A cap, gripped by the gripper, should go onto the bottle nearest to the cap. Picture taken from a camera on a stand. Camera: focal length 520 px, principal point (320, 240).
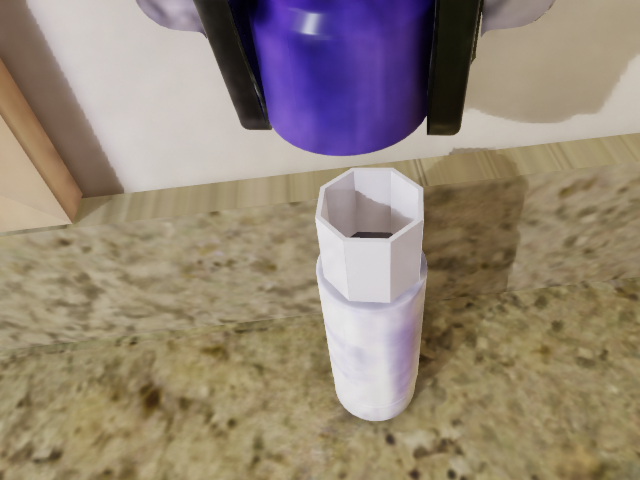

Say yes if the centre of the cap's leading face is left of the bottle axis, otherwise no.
yes

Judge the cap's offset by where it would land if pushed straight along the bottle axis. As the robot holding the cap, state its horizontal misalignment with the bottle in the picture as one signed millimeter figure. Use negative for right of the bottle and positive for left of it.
+3.9 mm

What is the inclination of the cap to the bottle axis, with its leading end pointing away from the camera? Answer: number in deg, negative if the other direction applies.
1.0

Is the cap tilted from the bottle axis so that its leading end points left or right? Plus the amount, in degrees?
right, 0.1 deg

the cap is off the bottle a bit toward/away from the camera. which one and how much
toward, 3.2 mm

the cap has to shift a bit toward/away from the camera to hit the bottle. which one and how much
away, 3.2 mm

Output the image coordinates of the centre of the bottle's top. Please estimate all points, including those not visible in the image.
(369, 202)

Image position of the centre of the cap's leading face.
(348, 107)

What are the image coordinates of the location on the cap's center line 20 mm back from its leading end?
(342, 21)

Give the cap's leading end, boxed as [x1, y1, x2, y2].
[269, 63, 429, 159]

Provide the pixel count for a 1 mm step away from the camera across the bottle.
2.5

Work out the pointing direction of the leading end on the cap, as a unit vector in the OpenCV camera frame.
[0.10, 0.65, 0.76]

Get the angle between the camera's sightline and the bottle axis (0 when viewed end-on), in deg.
45.4 deg

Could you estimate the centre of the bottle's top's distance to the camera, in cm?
14.5 cm

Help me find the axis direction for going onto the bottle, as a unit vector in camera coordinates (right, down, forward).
[0.10, 0.66, 0.74]

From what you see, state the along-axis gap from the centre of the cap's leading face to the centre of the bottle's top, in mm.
33.8 mm

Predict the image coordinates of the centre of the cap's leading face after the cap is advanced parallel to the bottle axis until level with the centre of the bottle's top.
(355, 212)

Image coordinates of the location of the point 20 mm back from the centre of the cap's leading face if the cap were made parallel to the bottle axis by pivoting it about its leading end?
(342, 20)
